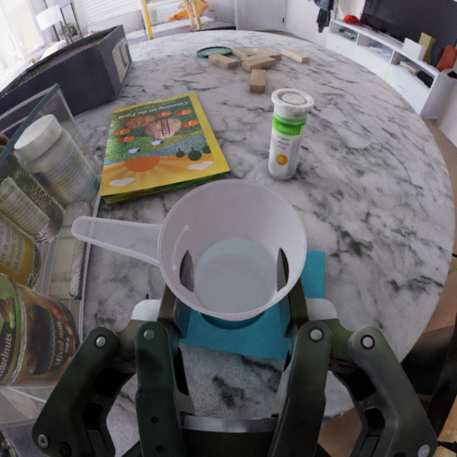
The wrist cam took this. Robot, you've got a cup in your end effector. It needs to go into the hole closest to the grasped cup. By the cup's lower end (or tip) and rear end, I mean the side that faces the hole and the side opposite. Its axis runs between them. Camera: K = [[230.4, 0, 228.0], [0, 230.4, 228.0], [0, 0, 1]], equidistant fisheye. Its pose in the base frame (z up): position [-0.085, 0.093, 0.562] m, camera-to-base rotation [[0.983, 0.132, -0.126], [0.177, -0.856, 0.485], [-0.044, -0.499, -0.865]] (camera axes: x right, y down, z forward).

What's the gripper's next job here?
Tilt the cup's rear end 5° up in the image, pivoting on its lower end. Shift the cup 3 mm left. Then push it straight in.
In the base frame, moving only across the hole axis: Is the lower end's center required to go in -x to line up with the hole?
Yes
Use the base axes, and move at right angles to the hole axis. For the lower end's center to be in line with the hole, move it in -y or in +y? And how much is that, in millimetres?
0 mm
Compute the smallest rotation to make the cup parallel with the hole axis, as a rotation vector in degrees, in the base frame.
[-5, 0, 0]
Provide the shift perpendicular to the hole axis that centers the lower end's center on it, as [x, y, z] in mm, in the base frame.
[-2.8, 0.1, 0.0]
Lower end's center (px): (235, 276)
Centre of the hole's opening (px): (231, 289)
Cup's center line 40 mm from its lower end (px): (231, 248)
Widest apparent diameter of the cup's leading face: 88 px
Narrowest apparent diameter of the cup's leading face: 85 px
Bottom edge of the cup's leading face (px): (235, 321)
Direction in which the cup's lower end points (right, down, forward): [0.06, 0.42, 0.90]
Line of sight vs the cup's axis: 13°
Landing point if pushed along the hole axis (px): (236, 290)
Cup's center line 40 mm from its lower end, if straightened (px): (233, 239)
